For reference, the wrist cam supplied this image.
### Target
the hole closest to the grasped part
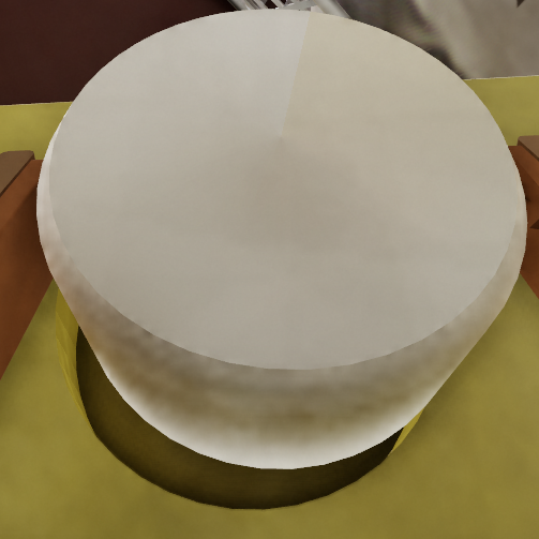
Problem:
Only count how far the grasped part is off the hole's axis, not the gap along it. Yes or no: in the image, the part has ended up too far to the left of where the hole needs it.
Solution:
No

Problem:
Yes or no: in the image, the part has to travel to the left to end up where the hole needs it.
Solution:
Yes

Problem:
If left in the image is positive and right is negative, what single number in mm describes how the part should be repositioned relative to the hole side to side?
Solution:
+2.7 mm
